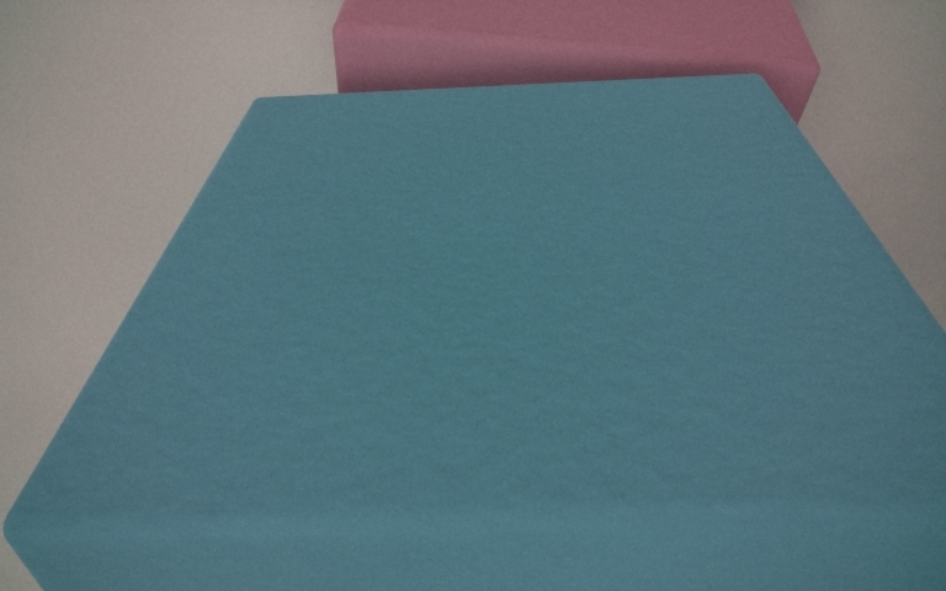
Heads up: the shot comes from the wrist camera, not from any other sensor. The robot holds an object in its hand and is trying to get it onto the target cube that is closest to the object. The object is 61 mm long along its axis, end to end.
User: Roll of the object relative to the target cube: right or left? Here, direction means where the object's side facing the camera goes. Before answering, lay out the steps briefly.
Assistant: Across its leading end, its midline runs from (300, 292) to (725, 277)
Matched to the target cube, that would run from (297, 273) to (720, 296)
So it's rolled about 6° left
Answer: left

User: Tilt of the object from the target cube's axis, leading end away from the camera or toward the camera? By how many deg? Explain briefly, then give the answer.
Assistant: If it were straight, the object would be seen about 46° from end-on
It's seen about 37° from end-on
Its back end leans 46 - 37 = 9° toward the camera, so its leading end points away from the camera
Answer: away, 9°

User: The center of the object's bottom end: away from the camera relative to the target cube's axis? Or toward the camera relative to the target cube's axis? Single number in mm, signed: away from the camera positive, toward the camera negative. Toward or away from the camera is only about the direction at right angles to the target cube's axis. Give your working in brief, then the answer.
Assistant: Leading end at (510, 284), target cube at (546, 231)
Gap along the axis ≈ 11.3 mm
Pushed straight on, it lands at (513, 231)
Its miss has a component of 1.3 px away from the camera
Scale that way ≈ 4.94 px/mm
Offset = 1.3 / 4.94 = 0.3 mm
Answer: 0.3

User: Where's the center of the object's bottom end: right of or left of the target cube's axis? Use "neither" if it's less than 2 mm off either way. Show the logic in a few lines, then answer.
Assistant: Leading end at (510, 284), target cube at (546, 231)
Gap along the axis ≈ 11.3 mm
Pushed straight on, it lands at (513, 231)
Its miss has a component of 33.1 px left
Scale that way ≈ 6.63 px/mm
Offset = 33.1 / 6.63 = 5.0 mm
Answer: left

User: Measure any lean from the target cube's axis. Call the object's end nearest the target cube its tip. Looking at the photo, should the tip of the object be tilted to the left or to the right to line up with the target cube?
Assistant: To the right.
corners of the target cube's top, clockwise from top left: (326, 23), (829, 65), (696, 372), (358, 341)
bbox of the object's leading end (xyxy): [251, 68, 763, 433]
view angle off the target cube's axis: 42°
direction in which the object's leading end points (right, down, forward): [0.02, -0.62, 0.79]
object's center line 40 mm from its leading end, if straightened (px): (492, 556)
